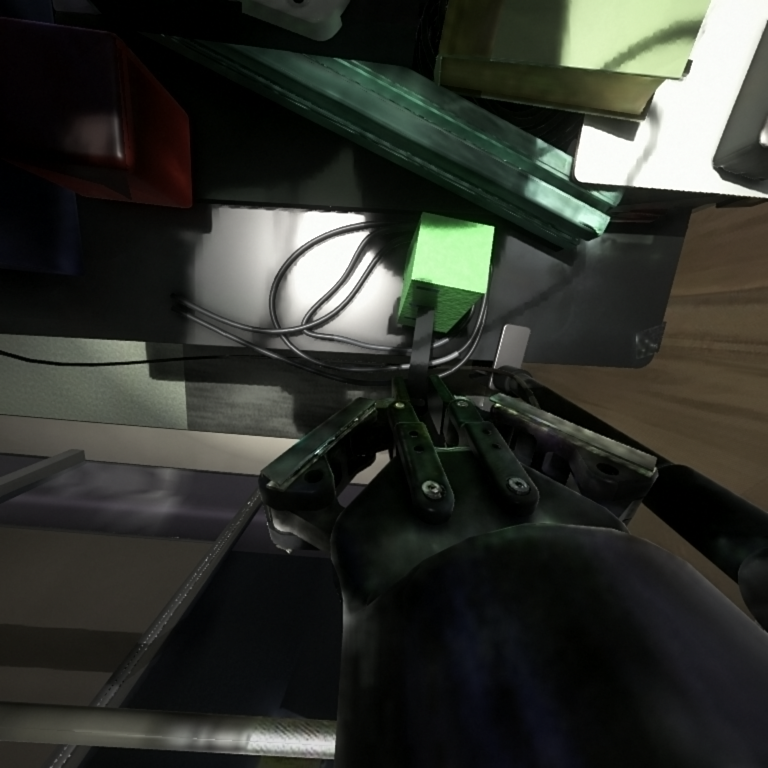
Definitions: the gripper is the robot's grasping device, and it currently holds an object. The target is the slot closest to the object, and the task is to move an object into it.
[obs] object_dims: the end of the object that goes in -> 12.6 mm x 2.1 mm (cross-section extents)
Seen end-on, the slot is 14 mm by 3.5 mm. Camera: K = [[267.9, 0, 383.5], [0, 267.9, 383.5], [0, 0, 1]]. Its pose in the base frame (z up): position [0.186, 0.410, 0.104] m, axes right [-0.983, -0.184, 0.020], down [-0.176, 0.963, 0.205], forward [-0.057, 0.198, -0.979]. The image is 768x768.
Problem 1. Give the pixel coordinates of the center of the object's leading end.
[426, 306]
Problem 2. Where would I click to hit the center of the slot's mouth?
[419, 306]
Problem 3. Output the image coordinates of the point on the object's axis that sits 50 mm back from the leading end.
[418, 370]
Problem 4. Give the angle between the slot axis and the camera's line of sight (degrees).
66 degrees
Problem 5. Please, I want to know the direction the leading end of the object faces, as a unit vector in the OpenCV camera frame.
[0.16, -0.95, 0.26]
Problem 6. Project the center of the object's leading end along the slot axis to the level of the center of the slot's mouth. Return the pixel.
[426, 305]
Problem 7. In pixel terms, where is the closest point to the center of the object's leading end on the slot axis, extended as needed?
[419, 306]
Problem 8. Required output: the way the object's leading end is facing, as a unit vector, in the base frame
[0.00, -0.89, -0.45]
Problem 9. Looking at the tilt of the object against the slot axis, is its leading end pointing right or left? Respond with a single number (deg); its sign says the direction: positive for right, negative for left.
-1
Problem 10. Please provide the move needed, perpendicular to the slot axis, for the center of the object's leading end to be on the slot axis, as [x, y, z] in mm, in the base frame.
[5.0, 0.9, -2.7]
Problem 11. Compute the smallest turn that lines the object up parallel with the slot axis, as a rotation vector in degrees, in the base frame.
[-8, 0, 0]
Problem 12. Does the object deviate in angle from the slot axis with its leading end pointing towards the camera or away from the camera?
away
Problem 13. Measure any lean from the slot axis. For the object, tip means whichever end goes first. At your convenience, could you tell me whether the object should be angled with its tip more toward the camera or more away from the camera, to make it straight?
Toward
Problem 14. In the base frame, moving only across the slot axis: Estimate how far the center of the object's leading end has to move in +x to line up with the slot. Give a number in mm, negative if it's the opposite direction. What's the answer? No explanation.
5
